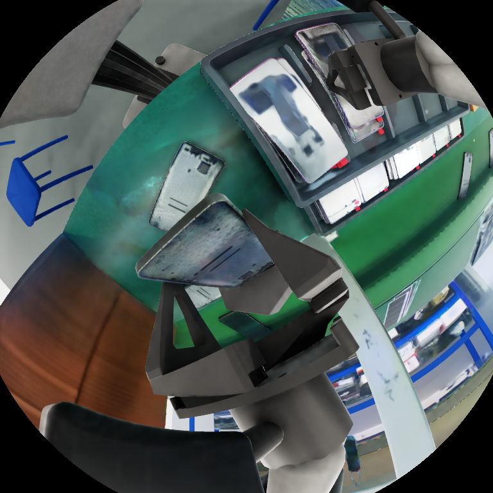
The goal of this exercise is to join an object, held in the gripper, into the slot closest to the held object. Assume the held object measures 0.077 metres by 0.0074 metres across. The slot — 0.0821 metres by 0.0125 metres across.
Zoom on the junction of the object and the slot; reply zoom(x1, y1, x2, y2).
zoom(110, 140, 320, 350)
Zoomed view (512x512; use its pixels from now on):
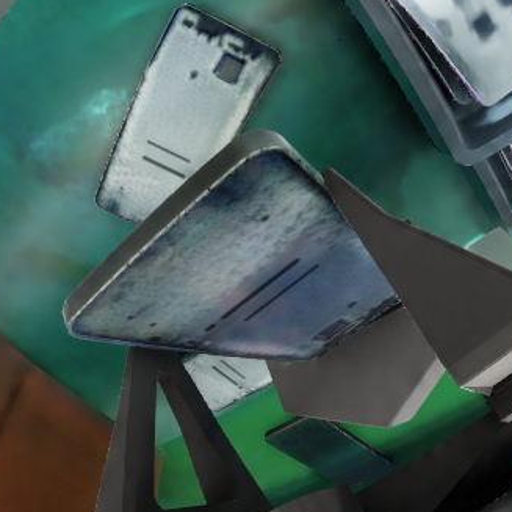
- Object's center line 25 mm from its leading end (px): (347, 313)
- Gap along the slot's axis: 14 mm
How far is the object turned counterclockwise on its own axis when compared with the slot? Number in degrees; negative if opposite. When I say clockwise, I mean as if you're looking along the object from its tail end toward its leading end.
8
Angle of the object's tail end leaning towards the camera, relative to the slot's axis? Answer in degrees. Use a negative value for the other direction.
1
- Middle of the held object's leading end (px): (363, 319)
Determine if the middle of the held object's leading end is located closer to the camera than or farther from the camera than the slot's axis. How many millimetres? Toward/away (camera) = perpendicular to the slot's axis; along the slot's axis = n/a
16 mm closer
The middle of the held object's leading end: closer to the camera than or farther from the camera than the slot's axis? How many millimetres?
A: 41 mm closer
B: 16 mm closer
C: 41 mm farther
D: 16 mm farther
B
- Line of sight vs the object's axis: 19°
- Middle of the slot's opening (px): (342, 325)
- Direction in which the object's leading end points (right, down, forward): [0.37, 0.23, 0.90]
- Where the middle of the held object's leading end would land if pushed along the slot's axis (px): (371, 321)
